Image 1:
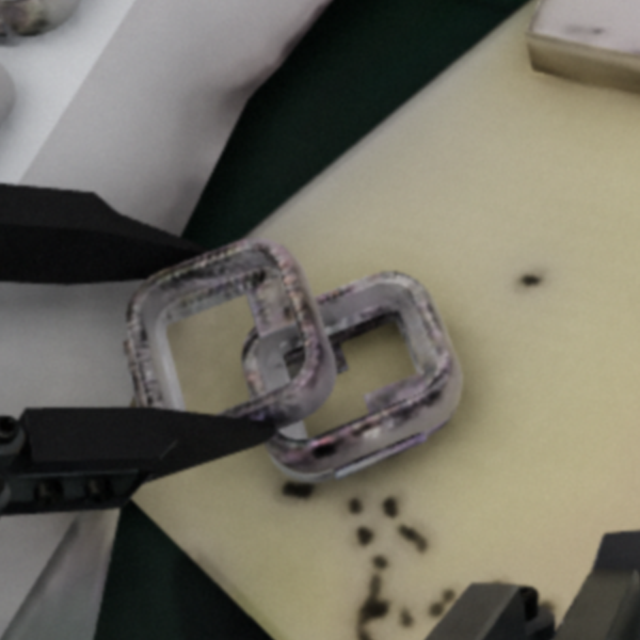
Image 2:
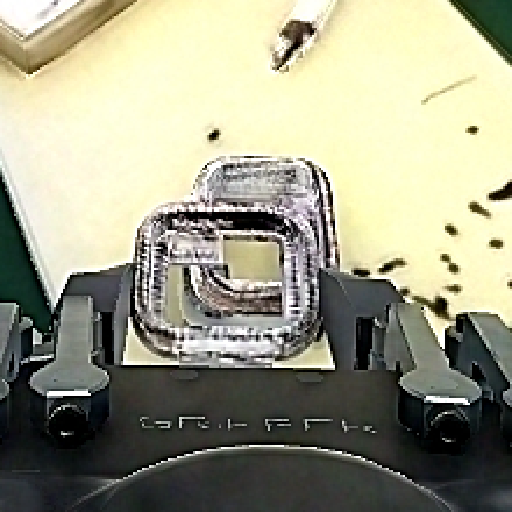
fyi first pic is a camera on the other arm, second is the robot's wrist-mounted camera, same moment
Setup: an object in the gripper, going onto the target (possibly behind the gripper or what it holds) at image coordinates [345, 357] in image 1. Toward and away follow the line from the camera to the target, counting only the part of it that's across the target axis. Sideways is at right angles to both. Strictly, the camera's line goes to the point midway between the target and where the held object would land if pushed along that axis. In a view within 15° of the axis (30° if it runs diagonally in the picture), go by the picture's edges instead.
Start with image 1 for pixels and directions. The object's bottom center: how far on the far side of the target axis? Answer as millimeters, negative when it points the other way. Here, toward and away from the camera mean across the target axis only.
16.5
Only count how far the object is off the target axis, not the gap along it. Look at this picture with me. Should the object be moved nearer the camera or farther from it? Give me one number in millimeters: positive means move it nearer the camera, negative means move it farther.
+16.5 mm
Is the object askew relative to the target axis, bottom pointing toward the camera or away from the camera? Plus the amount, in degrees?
0°
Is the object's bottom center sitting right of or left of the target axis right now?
Left
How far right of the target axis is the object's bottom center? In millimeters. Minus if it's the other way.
-20.7
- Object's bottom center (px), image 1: x=237, y=353
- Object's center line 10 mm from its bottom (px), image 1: x=224, y=334
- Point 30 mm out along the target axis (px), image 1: x=313, y=299
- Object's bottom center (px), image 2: x=224, y=287
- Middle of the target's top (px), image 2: x=265, y=219
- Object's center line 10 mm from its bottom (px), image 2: x=226, y=269
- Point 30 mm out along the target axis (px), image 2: x=274, y=155
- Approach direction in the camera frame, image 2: [-0.01, 0.65, 0.76]
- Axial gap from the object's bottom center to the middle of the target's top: 1.4 mm
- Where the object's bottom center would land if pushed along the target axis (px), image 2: x=224, y=290
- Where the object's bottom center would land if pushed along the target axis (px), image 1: x=239, y=355
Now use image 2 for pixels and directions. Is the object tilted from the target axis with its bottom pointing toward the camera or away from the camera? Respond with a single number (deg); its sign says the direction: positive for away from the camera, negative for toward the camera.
1
